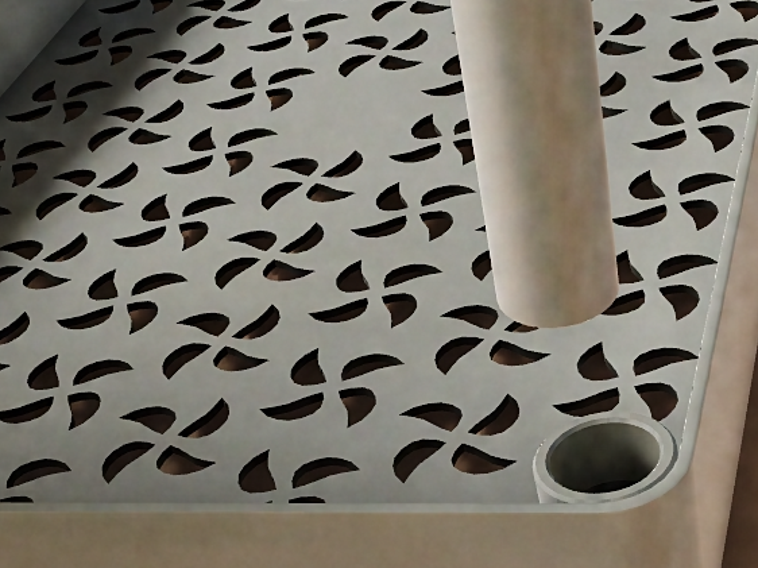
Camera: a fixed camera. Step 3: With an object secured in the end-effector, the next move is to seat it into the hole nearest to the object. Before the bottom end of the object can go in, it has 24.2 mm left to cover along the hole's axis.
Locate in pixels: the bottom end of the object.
(558, 293)
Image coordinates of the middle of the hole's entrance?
(604, 454)
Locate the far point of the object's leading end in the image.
(552, 260)
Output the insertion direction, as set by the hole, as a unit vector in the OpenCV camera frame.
[0.16, 0.75, 0.64]
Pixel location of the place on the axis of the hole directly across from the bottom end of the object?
(570, 270)
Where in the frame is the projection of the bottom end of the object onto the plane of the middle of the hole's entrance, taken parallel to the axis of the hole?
(593, 479)
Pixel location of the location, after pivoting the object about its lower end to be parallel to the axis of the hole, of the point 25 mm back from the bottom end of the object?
(514, 62)
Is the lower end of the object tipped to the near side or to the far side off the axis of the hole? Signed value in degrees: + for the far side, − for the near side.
2
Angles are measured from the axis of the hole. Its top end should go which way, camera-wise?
Away from the camera.
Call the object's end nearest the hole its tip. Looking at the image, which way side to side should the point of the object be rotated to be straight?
Right
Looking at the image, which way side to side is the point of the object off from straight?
Left
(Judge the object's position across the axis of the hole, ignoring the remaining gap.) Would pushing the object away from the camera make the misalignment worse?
No
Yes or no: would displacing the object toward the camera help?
No
